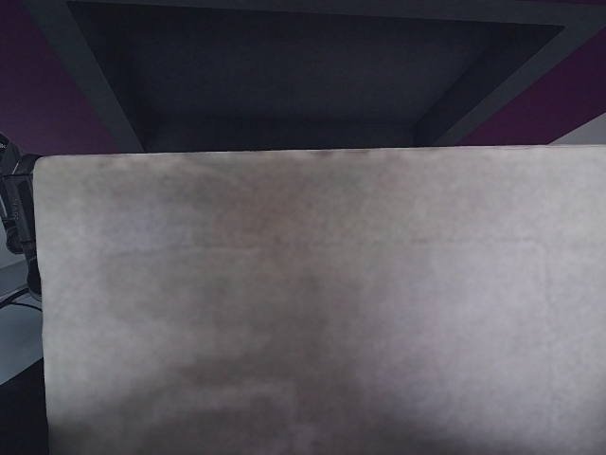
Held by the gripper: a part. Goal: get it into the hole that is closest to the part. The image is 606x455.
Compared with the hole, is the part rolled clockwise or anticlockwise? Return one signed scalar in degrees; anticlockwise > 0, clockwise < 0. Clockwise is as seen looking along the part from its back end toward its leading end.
7
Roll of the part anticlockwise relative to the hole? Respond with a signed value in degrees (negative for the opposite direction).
7
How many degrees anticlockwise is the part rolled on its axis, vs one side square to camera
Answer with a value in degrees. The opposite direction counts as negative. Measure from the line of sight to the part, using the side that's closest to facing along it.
-2
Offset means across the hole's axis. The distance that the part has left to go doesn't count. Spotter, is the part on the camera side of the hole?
Yes
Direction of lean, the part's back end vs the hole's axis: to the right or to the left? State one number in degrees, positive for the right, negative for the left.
0
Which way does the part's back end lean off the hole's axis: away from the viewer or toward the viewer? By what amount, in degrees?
15° away
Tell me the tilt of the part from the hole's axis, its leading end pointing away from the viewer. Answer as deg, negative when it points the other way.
-15
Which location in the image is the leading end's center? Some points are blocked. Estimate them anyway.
(318, 156)
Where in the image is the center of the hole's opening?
(300, 106)
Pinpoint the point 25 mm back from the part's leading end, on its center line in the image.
(321, 277)
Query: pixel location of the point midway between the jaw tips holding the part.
(324, 339)
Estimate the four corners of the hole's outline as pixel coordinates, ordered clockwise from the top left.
(64, 0), (567, 25), (416, 158), (145, 153)
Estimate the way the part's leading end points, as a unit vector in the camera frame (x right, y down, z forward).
[-0.02, -0.99, -0.10]
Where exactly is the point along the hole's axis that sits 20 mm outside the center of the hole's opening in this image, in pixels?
(301, 192)
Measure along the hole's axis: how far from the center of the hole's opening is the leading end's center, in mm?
15 mm
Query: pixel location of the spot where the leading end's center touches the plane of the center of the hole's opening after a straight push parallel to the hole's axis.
(317, 85)
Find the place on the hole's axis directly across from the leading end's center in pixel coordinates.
(301, 171)
